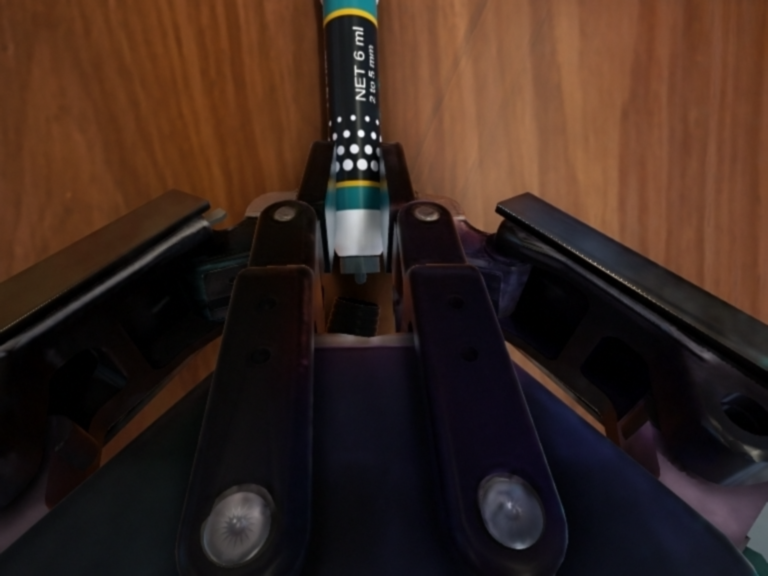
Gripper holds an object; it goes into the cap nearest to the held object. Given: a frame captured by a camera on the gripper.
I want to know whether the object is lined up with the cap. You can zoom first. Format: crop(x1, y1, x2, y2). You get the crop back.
crop(310, 170, 490, 350)
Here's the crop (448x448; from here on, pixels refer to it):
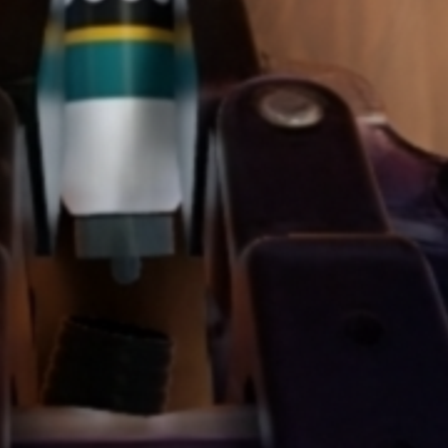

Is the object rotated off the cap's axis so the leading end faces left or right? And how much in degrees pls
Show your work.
Leading end at (126, 283)
30 mm back along its center line: (116, 51)
If it were straight, that would be at (172, 56)
The difference has a component of 55.6 px left
At about 7.78 px/mm, that's 55.6 / 7.78 = 7.1 mm
Its back end leans asin(7.1 / 30) = 14° that way, so its leading end points right
Answer: Right, 14°

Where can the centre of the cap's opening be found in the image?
(119, 328)

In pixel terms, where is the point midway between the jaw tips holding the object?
(119, 3)

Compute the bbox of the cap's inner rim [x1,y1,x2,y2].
[66, 316, 171, 340]

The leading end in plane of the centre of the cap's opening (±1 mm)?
No

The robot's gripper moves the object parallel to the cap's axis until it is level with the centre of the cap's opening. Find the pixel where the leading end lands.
(117, 327)

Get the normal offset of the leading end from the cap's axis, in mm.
0.3 mm
